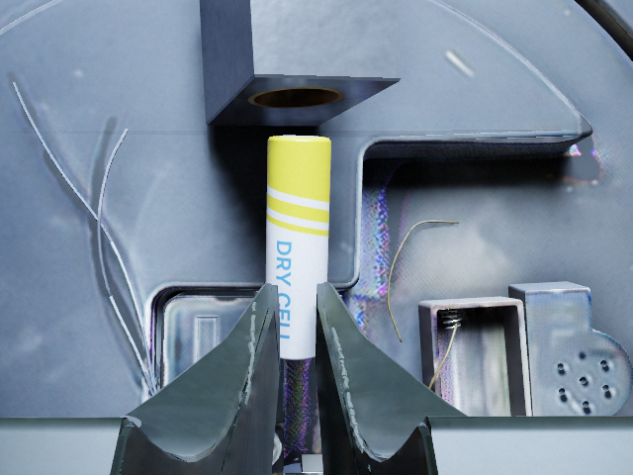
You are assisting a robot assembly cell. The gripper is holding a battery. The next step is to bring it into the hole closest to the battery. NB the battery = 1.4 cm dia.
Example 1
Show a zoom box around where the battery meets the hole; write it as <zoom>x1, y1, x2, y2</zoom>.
<zoom>110, 0, 500, 390</zoom>
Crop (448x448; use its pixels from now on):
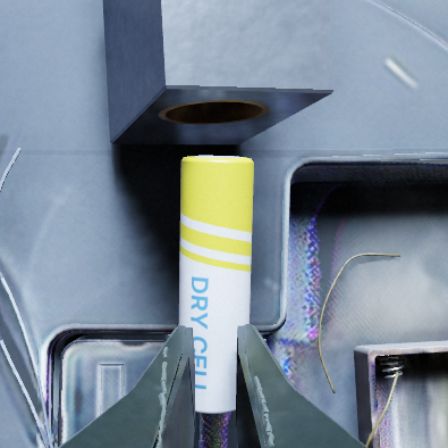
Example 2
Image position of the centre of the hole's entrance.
[214, 113]
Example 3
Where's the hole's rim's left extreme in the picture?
[165, 115]
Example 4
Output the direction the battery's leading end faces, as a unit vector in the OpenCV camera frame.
[0.03, -0.99, -0.17]
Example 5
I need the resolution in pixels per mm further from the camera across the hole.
1.1
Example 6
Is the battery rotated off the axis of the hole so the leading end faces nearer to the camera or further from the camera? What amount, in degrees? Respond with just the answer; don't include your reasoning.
nearer, 11°
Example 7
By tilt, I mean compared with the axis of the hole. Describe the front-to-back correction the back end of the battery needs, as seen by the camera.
Leaning toward the camera
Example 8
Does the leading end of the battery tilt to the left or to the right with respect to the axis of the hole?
right
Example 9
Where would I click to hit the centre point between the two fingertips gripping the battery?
[213, 318]
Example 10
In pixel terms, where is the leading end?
[217, 156]
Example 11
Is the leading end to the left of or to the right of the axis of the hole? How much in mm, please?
right, 0.2 mm
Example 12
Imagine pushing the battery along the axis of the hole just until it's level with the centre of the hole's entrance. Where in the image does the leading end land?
[214, 103]
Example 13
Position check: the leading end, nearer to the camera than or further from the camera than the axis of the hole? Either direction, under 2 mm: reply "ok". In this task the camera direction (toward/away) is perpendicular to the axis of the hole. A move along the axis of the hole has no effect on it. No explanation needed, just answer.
nearer
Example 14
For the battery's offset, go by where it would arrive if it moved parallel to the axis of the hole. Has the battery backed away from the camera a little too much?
No
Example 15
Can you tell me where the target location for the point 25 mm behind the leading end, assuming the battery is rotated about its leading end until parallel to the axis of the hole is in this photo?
[224, 286]
